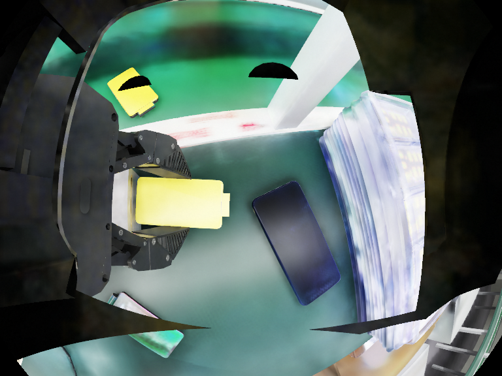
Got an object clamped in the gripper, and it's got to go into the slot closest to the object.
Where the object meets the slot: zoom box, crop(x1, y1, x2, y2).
crop(110, 130, 270, 290)
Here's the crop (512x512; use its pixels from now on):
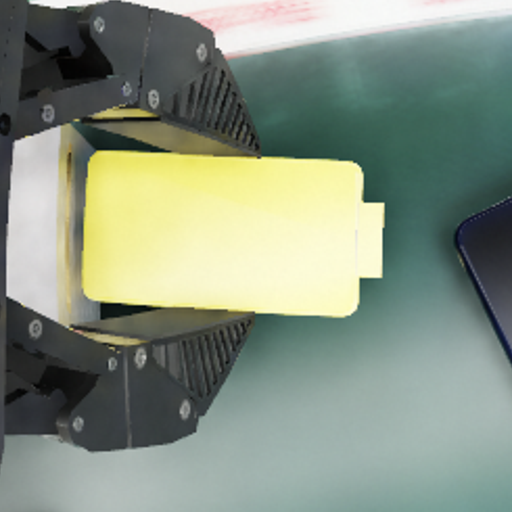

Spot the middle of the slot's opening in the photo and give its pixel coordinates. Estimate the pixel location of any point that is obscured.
(67, 225)

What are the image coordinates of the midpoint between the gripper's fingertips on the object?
(223, 233)

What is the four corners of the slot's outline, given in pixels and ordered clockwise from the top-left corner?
(68, 150), (71, 153), (70, 303), (66, 303)

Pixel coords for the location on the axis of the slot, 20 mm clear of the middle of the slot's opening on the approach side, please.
(122, 223)

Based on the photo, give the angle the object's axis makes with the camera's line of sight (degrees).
66.1

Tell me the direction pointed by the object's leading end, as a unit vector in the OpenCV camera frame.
[-0.99, -0.05, -0.15]

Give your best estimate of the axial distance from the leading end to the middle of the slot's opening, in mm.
5

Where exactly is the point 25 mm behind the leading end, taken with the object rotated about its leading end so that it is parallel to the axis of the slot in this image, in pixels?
(152, 221)

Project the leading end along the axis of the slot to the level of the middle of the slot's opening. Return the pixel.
(70, 225)

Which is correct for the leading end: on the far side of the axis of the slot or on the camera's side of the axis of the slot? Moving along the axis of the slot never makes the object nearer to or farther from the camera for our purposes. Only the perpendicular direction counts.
Far side

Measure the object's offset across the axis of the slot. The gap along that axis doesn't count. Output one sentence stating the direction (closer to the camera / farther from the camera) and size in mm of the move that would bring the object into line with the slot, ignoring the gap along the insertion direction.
Move it 4 mm closer to the camera.

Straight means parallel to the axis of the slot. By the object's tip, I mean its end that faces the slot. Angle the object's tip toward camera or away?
toward

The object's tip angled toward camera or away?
away

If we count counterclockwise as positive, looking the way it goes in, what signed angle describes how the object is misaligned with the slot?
8.5°

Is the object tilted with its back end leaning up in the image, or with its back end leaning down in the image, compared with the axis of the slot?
Down
